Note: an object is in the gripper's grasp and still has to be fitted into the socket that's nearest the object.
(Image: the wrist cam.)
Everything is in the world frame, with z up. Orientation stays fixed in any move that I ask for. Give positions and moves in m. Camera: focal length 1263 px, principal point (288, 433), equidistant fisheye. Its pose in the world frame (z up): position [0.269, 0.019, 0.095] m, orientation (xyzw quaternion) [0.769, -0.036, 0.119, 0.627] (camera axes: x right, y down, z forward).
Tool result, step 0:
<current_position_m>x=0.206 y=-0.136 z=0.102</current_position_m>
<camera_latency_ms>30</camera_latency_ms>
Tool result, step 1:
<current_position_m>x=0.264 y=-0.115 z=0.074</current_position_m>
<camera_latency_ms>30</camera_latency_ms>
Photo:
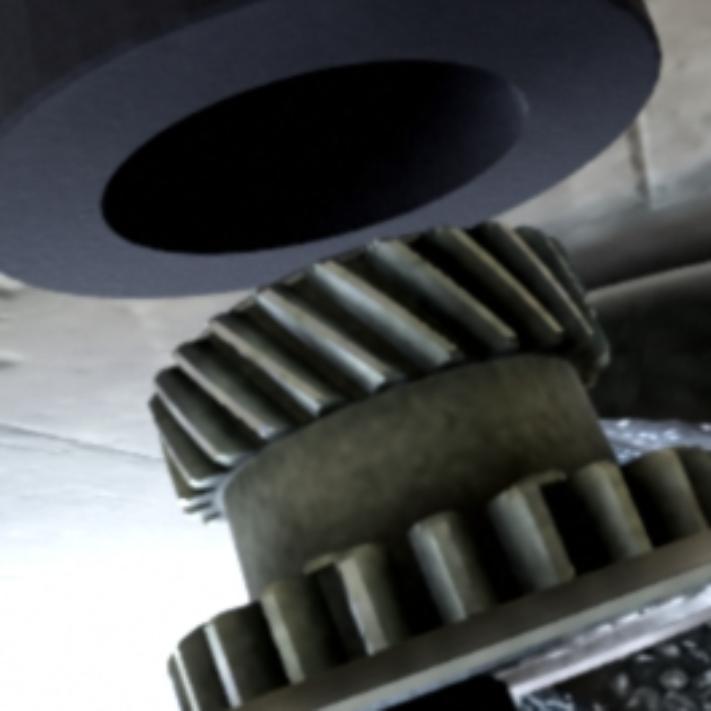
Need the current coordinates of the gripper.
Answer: x=0.264 y=-0.115 z=0.074
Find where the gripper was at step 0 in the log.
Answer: x=0.206 y=-0.136 z=0.102
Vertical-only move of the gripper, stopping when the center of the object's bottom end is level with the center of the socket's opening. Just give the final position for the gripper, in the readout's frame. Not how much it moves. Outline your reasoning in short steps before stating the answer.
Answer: Now at x=0.264 y=-0.115 z=0.074
Move by x=0.000 y=0.000 z=-0.018
x: 0.264 + 0.000 = 0.264
y: -0.115 + 0.000 = -0.115
z: 0.074 - 0.018 = 0.056
=> x=0.264 y=-0.115 z=0.056
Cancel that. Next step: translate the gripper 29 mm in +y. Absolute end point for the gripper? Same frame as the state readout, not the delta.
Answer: x=0.264 y=-0.086 z=0.074
